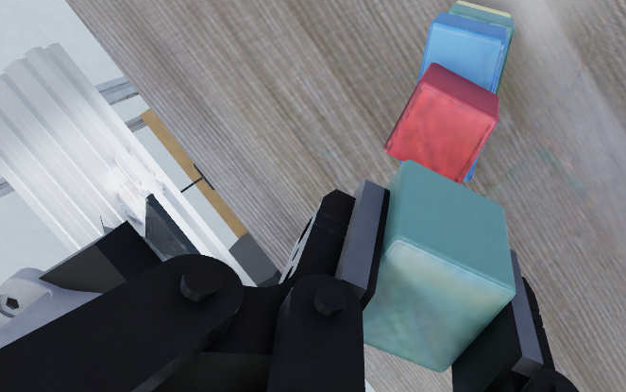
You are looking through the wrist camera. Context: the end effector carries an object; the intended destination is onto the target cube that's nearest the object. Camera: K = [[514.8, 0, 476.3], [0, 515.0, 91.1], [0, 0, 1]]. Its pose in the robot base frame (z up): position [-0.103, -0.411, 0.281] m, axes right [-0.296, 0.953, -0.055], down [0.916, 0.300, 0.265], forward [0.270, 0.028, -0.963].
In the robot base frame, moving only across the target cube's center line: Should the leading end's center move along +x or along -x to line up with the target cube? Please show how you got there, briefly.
Move right ≈ -4.1 mm, along [0.01, 1.00, 0.00]
Move to the far side ≈ -7.6 mm, along [1.00, -0.01, 0.00]
x: -4.1 × 0.01 + -7.6 × 1.0 = -7.6 mm
Answer: -x

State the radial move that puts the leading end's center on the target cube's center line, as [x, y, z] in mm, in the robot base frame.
[-7.6, -4.1, 0.0]

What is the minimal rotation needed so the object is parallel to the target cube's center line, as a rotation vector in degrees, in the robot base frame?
[8, -8, 0]

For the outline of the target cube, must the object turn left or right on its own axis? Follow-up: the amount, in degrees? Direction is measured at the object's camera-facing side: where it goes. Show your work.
Across its leading end, its midline runs from [376, 197] to [474, 245]
Matched to the target cube, that would run from [374, 201] to [476, 241]
So it's rolled about 5° right
Answer: left, 5 degrees

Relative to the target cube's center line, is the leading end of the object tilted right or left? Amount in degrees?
left, 8 degrees

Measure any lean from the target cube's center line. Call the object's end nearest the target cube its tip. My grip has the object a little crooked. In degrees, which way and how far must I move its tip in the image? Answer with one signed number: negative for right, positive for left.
-8°

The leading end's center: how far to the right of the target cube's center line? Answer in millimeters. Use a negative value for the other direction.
4.1

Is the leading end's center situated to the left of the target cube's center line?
no

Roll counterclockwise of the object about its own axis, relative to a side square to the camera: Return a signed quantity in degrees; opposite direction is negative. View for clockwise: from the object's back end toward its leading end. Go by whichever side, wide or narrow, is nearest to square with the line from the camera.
-27

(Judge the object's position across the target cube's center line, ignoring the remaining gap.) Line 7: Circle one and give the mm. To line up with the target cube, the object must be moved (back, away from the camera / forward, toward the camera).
Forward, toward the camera, 7.6 mm

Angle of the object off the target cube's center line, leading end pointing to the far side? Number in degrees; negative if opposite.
-8

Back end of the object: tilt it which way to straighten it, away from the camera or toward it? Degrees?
Toward the camera, 8°

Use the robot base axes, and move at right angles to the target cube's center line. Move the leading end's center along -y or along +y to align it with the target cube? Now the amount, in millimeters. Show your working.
Move right ≈ -4.1 mm, along [0.01, 1.00, 0.00]
Move to the far side ≈ -7.6 mm, along [1.00, -0.01, 0.00]
y: -4.1 × 1.0 + -7.6 × -0.01 = -4.0 mm
Answer: -y, 4.0 mm
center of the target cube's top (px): [439, 136]
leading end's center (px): [426, 222]
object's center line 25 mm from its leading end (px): [420, 298]
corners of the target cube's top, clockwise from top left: [420, 78], [498, 120], [457, 191], [382, 152]
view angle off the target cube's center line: 22 degrees
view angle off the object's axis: 40 degrees
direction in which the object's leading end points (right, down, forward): [-0.03, -0.43, 0.90]
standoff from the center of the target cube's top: 40.7 mm
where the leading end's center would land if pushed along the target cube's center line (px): [444, 160]
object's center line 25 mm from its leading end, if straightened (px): [409, 281]
